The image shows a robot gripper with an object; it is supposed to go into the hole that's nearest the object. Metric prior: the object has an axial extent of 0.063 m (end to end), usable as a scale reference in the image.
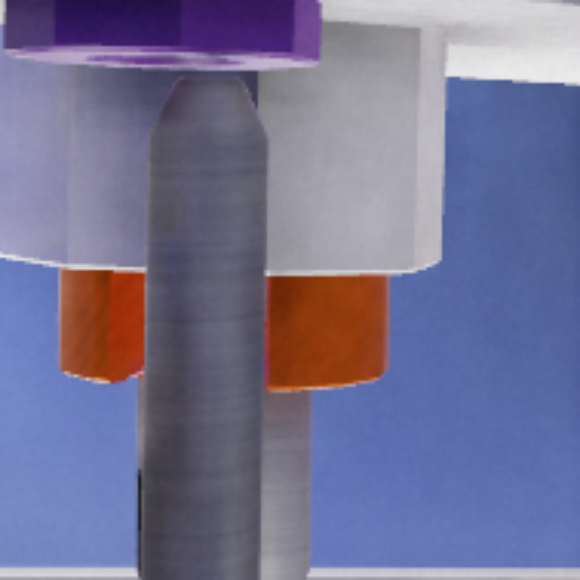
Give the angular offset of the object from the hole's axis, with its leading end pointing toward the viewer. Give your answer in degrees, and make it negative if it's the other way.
-1.3
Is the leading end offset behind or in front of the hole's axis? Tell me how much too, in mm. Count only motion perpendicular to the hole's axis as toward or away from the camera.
Unclear from this view: probably between 9.0 mm in front and 6.0 mm behind. A closer look or another angle would help.
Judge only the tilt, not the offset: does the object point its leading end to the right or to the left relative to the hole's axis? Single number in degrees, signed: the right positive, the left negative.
-0.1
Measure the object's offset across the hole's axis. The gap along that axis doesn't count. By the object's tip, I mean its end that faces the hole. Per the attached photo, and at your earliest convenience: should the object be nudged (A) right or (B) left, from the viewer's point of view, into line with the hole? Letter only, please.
B
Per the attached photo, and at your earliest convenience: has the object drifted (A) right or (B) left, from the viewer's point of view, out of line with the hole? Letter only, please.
A
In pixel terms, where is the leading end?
x=210, y=77
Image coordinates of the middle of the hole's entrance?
x=164, y=60
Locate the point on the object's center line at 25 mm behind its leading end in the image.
x=201, y=506
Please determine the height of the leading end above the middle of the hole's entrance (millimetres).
1.2 mm
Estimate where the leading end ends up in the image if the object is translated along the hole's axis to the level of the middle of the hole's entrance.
x=210, y=55
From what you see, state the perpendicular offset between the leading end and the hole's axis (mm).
7.3 mm
